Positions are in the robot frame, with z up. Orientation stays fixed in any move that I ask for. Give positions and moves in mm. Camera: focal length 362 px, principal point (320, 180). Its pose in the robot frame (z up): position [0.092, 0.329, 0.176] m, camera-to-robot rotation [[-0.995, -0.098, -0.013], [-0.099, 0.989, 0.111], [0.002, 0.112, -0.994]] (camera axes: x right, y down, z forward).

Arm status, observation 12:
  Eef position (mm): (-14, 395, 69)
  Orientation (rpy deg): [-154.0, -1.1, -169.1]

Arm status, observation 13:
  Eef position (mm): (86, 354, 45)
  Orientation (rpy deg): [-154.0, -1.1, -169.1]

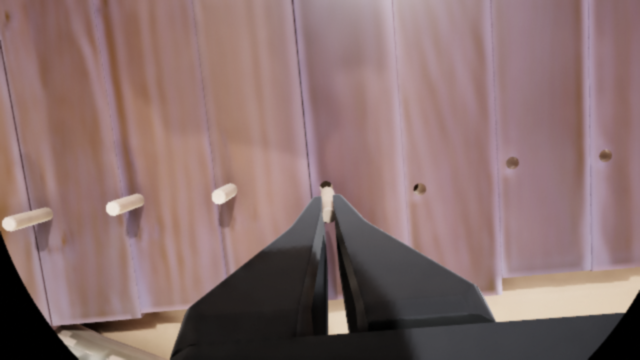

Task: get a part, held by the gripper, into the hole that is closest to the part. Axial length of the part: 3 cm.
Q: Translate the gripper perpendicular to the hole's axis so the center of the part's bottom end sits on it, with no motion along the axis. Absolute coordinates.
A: (87, 352, 45)
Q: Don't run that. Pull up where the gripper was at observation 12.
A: (-14, 395, 69)
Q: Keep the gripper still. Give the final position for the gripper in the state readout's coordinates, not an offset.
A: (86, 354, 45)
